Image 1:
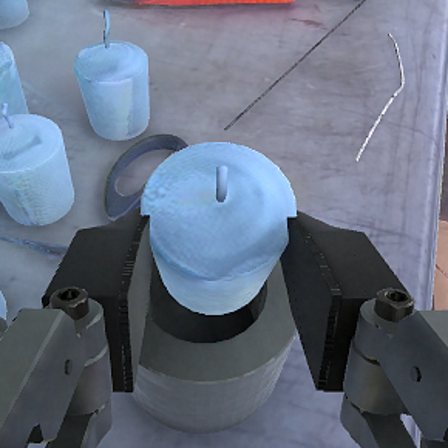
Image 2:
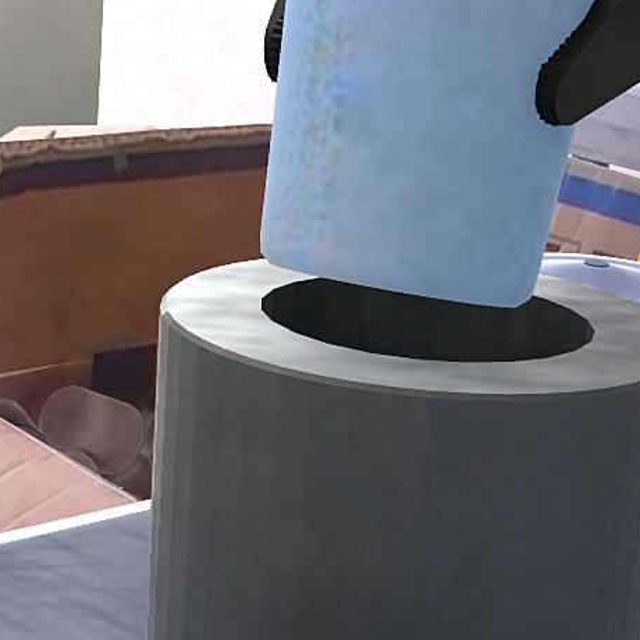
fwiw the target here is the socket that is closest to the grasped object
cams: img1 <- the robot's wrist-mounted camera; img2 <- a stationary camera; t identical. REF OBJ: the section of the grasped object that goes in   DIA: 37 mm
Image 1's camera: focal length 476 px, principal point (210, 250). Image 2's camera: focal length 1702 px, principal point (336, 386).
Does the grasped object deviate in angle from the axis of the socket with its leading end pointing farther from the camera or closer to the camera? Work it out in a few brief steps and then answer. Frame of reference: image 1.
Leading end at (213, 265)
50 mm back along its center line: (220, 184)
If it were straight, that would be at (220, 149)
The difference has a component of 32.0 px closer to the camera
At about 3.12 px/mm, that's 32.0 / 3.12 = 10.3 mm
Its back end leans asin(10.3 / 50) = 12° that way, so its leading end points farther from the camera
Answer: farther

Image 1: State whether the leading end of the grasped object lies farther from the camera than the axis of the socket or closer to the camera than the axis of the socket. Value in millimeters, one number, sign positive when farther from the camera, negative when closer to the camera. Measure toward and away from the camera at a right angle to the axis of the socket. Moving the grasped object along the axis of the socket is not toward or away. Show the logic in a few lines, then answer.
Image 1: leading end at (213, 265), socket at (203, 284)
Image 2: leading end at (393, 284), socket at (427, 314)
Let g be the gap along the axis, d the offset away from image 1's camera, and s the offset to the right in image 1
s ≈ 2.6 mm
In image 1 it looks 6.0 mm out along the axis: 0.52 g + 0.86 d - 0.01 s = 6.0
In image 2 it looks 3.2 mm out along the axis: 0.97 g - 0.22 d + 0.11 s = 3.2
Solving: g = 4.0 mm, d = 4.6 mm
Answer: +4.6

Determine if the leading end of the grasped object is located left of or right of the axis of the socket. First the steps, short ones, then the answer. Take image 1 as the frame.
Leading end at (213, 265), socket at (203, 284)
Gap along the axis ≈ 4.1 mm
Pushed straight in, it lands at (212, 272)
Its miss has a component of 8.0 px right
Scale that way ≈ 3.08 px/mm
Offset = 8.0 / 3.08 = 2.6 mm
Answer: right

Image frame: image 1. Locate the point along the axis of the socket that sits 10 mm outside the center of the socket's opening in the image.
(204, 267)

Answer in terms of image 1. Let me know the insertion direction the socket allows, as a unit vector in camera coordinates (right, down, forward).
[-0.03, 0.57, 0.82]

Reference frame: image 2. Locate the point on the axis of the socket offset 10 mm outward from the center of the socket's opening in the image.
(434, 234)

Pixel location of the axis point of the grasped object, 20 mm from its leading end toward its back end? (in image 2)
(422, 119)

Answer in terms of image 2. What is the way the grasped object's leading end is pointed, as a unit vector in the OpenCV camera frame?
[-0.17, 0.98, 0.11]

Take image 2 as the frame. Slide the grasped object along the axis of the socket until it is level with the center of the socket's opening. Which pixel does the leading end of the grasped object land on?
(390, 317)
